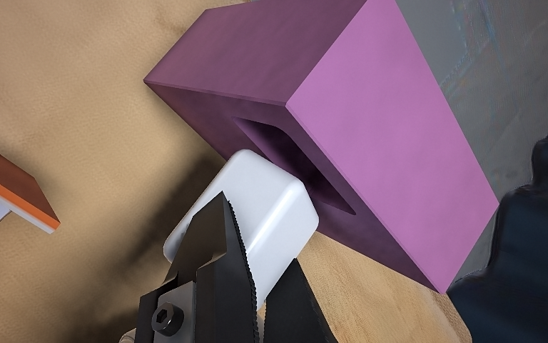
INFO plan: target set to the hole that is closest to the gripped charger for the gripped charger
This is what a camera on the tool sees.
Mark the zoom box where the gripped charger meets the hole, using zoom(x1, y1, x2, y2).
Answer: zoom(140, 40, 390, 290)
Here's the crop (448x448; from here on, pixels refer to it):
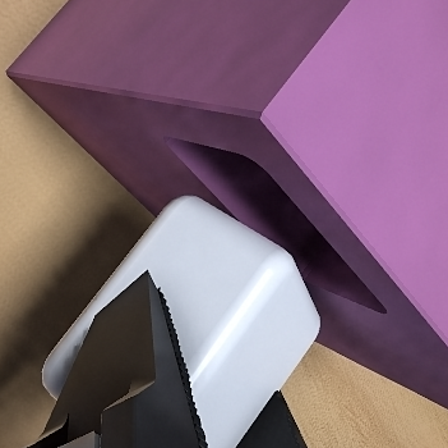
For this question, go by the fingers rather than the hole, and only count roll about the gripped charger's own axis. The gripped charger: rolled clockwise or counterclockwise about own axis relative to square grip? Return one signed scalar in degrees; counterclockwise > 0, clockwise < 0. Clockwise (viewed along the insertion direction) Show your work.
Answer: Across its leading end, its midline runs from [213, 225] to [313, 287]
Square in the fingers, that would run from [224, 239] to [303, 274]
So it's rolled about 25° clockwise
So: -25
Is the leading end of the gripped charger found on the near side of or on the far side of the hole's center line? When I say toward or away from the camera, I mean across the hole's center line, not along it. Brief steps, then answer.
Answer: Leading end at [261, 255], hole at [276, 226]
Gap along the axis ≈ 1.9 mm
Pushed straight in, it lands at [268, 246]
Its miss has a component of 20.6 px to the far side
Scale that way ≈ 1.44 px/mm
Offset = 20.6 / 1.44 = 14.3 mm
So: far side
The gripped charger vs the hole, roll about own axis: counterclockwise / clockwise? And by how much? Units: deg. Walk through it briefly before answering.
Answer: Across its leading end, its midline runs from [213, 225] to [313, 287]
Matched to the hole, that would run from [226, 241] to [301, 271]
So it's rolled about 29° clockwise
So: 29° clockwise
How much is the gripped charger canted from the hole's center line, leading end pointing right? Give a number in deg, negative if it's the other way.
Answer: 0
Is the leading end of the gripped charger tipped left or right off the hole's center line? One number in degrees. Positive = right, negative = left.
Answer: 0
